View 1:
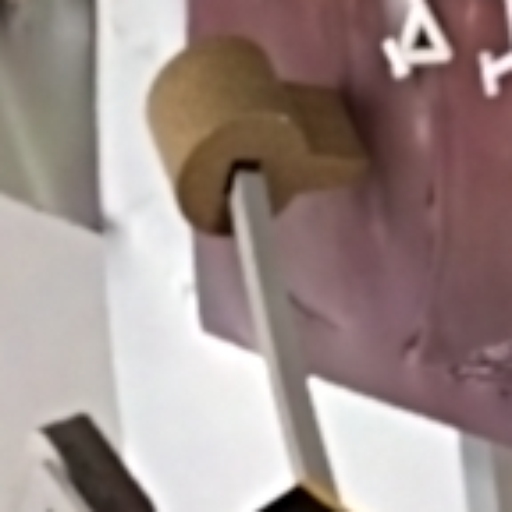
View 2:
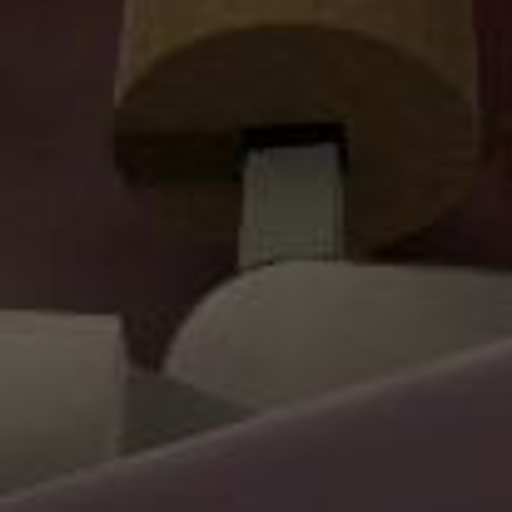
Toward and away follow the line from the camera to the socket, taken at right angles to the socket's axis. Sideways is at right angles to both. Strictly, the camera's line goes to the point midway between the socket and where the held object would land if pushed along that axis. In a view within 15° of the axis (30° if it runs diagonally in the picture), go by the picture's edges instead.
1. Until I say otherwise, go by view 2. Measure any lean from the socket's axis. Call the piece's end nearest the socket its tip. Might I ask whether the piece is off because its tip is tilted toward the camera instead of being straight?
No
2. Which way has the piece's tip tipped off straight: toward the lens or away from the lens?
Away from the lens, by 14°.
